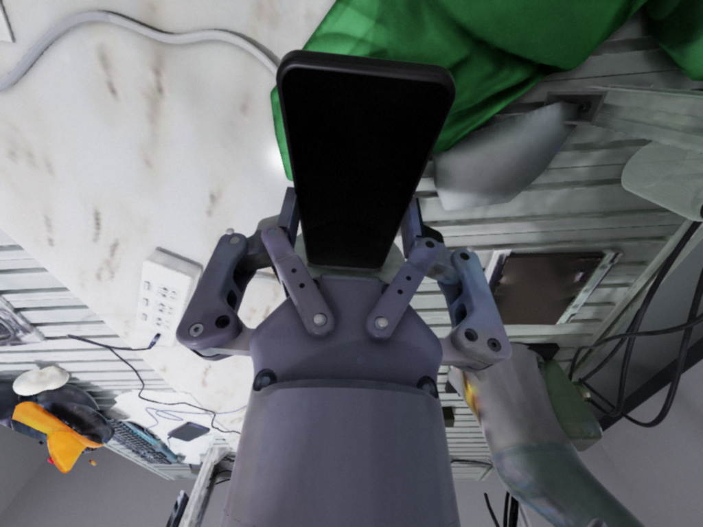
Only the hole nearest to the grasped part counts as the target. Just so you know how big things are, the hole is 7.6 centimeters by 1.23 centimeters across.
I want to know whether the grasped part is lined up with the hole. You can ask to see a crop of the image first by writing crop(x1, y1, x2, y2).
crop(140, 0, 510, 370)
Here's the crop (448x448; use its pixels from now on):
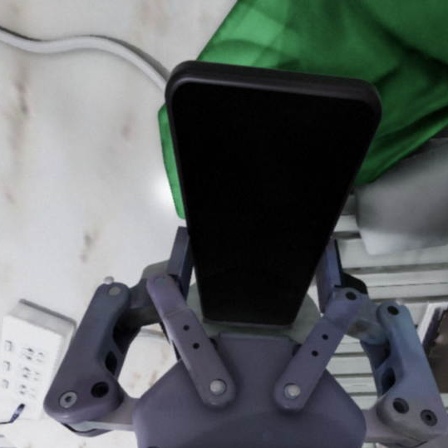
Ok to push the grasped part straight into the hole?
No. Tilt the grasped part's tail end 10 deg further from the camera, pivoting on its leading end. Shift the grasped part 4.6 mm further from the camera. Then slide it straight in.
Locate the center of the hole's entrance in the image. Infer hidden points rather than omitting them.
[248, 320]
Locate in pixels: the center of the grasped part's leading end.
[248, 319]
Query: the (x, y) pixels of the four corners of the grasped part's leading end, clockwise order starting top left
[209, 312], [286, 317], [286, 327], [208, 321]
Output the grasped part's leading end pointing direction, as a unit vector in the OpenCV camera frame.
[-0.08, 0.44, 0.89]
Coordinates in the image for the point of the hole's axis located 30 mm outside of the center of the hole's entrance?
[250, 297]
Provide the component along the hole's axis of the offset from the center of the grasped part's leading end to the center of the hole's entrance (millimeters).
7.6
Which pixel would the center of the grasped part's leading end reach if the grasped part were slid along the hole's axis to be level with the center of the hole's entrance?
[247, 325]
